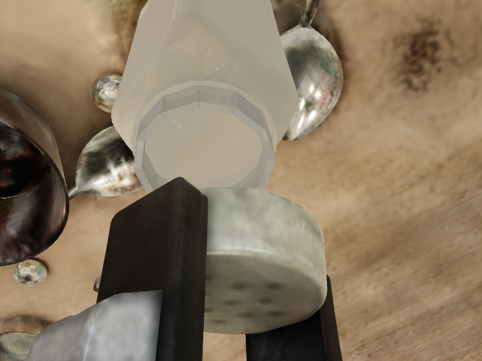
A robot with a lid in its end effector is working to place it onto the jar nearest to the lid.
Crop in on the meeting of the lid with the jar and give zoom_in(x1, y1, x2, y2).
zoom_in(40, 61, 340, 361)
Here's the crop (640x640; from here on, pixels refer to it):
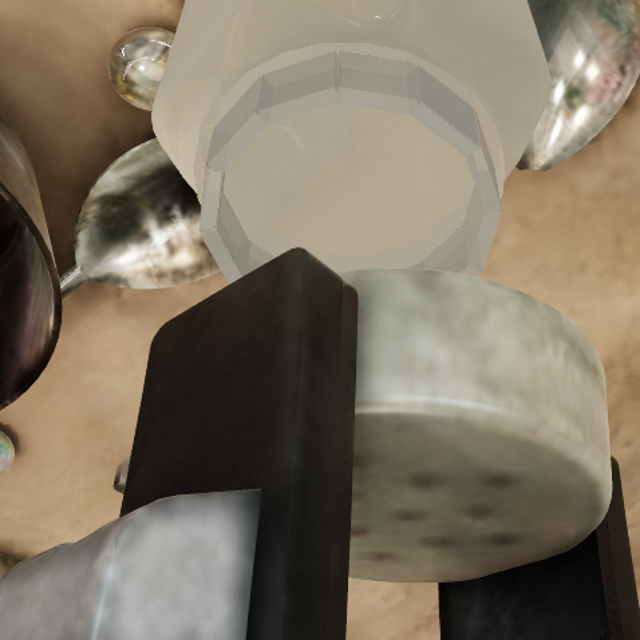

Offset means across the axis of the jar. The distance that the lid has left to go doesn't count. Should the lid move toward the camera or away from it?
toward

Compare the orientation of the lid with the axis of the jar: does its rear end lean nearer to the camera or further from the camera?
Further

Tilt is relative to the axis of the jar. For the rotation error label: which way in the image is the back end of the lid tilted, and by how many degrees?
Left, 5°

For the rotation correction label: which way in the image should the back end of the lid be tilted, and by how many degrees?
Right, 5°
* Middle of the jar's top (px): (351, 220)
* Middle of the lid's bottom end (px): (411, 374)
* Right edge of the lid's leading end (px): (602, 382)
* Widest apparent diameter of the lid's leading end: 385 px
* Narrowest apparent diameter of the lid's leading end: 197 px
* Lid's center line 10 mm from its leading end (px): (407, 458)
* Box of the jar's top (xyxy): [198, 88, 496, 331]
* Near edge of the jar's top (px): (345, 87)
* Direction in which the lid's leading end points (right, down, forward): [0.04, -0.79, 0.61]

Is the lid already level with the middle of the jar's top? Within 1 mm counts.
No
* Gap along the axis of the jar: 19.0 mm
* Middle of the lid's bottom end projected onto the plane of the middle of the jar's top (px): (405, 265)
